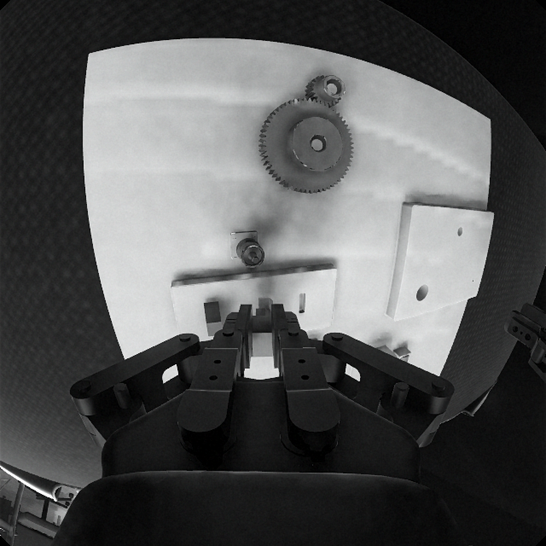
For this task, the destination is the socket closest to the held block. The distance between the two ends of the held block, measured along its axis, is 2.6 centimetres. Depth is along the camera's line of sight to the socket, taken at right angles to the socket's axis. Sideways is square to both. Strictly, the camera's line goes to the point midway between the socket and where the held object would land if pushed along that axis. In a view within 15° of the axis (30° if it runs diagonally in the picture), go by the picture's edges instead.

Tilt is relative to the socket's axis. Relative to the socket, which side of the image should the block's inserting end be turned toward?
Left
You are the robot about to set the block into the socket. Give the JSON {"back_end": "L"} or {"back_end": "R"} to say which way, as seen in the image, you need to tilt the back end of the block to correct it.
{"back_end": "R"}
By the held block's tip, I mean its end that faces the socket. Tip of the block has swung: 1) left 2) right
2
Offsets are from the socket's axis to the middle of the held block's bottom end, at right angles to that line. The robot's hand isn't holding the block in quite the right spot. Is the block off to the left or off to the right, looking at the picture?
It's off to the left.
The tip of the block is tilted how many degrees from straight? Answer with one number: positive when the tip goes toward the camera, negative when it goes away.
+3°
